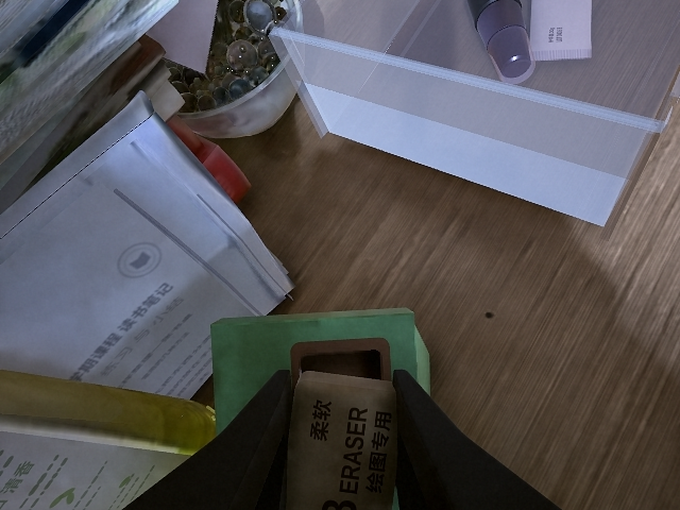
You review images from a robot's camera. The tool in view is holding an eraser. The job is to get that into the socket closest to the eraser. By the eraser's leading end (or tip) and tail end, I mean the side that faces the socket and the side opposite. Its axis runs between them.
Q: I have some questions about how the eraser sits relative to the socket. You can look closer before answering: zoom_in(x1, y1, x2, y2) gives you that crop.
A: zoom_in(200, 270, 440, 510)
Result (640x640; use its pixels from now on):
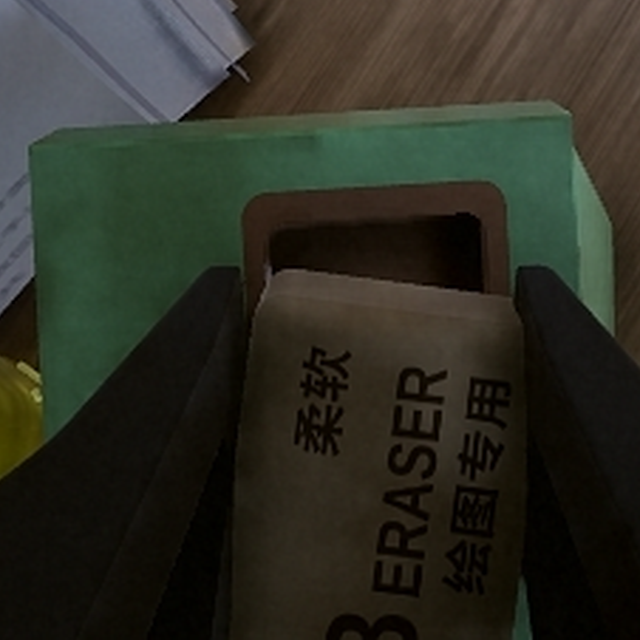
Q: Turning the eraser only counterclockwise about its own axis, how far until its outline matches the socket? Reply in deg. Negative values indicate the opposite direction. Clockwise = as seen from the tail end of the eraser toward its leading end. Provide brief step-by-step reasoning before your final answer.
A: Across its leading end, its midline runs from (243, 470) to (507, 505)
Matched to the socket, that would run from (242, 495) to (508, 480)
So it's rolled about 10° clockwise
Final answer: 10
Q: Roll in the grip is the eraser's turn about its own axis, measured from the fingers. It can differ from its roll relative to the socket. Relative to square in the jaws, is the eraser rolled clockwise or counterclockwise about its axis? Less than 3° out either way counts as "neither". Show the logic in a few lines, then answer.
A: Across its leading end, its midline runs from (243, 470) to (507, 505)
Square in the fingers, that would run from (241, 488) to (508, 487)
So it's rolled about 8° clockwise
Final answer: clockwise
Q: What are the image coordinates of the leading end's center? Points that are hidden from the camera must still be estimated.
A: (375, 488)
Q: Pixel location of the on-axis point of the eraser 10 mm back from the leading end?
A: (374, 532)
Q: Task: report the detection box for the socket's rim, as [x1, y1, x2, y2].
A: [262, 211, 505, 571]
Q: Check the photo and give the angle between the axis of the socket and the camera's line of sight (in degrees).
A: 18
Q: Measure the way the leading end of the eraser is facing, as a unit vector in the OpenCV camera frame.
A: [0.01, 0.04, 1.00]
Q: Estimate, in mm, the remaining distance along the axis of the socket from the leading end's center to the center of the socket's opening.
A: 28.5 mm
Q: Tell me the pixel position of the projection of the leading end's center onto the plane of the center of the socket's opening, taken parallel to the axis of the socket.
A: (369, 387)
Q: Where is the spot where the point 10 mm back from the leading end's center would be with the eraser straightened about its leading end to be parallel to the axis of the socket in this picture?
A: (377, 535)
